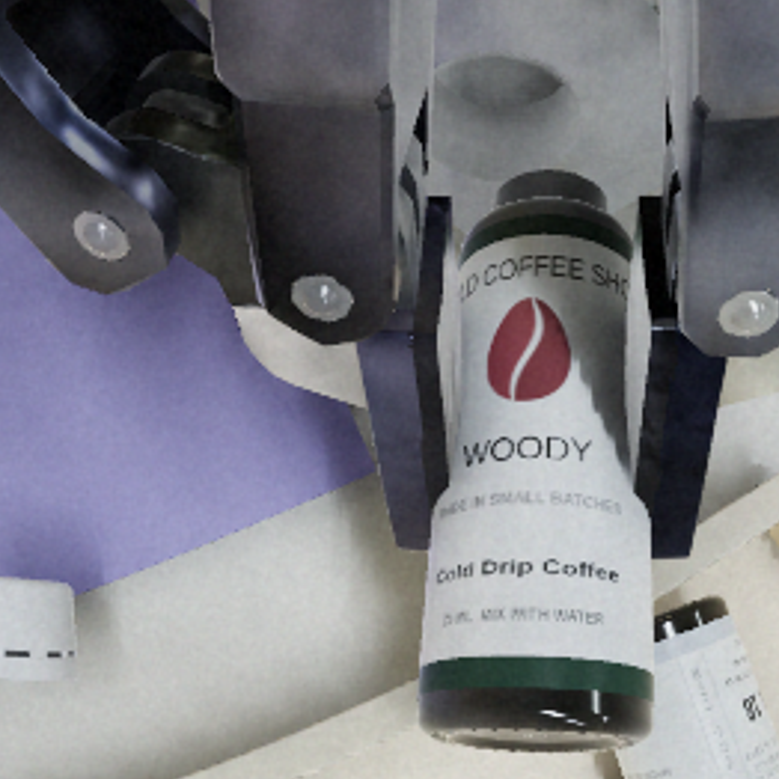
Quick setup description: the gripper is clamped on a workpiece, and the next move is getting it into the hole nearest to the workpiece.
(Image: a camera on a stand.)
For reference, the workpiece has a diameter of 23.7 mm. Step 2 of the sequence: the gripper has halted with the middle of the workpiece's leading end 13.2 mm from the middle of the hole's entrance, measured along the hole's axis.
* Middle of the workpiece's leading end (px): (550, 208)
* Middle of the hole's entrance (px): (495, 120)
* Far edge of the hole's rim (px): (494, 180)
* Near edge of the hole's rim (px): (497, 51)
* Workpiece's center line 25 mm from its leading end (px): (545, 366)
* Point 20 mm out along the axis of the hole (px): (487, 222)
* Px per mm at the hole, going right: 6.9
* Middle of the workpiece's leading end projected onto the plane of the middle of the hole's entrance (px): (551, 144)

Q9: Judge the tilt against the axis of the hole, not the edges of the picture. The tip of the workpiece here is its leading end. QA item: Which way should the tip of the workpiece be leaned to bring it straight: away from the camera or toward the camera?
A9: The tip should be leaned 3° away from the camera.

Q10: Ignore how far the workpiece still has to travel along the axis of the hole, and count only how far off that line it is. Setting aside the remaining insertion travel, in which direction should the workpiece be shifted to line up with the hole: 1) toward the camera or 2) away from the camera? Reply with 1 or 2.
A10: 1

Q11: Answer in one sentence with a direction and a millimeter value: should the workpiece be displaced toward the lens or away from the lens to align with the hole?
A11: It should be displaced 4.2 mm toward the lens.

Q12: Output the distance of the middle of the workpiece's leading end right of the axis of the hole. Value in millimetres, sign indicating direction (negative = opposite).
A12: 8.3

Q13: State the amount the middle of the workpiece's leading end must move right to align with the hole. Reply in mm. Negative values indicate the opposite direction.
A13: -8.3
